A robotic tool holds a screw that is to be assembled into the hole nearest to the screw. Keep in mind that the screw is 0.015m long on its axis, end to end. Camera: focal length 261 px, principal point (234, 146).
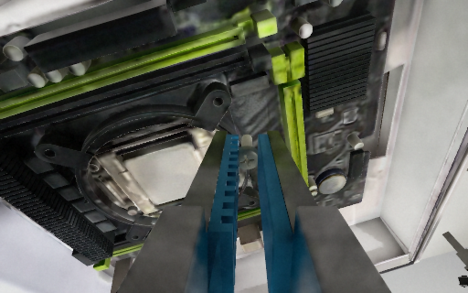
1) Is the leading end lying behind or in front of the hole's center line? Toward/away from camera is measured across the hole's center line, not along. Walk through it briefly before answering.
Leading end at (246, 138), hole at (218, 101)
Gap along the axis ≈ 24.2 mm
Pushed straight in, it lands at (235, 104)
Its miss has a component of 7.5 px away from the viewer
Scale that way ≈ 1.94 px/mm
Offset = 7.5 / 1.94 = 3.9 mm
So: Behind
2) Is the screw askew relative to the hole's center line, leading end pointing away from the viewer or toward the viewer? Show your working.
If it were straight, the screw would be seen about 41° from end-on
It's seen about 29° from end-on
Its tail end leans 41 - 29 = 12° toward the viewer, so its leading end points away from the viewer
So: Away
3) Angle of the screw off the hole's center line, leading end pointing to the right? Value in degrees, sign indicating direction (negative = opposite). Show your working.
Leading end at (246, 138)
10 mm back along its center line: (246, 152)
If it were straight, that would be at (252, 156)
The difference has a component of 4.7 px to the left
At about 2.88 px/mm, that's 4.7 / 2.88 = 1.6 mm
Its tail end leans asin(1.6 / 10) = 9° that way, so its leading end points to the right
So: 9
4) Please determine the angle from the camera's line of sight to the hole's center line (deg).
32
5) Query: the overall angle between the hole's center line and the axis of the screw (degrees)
16
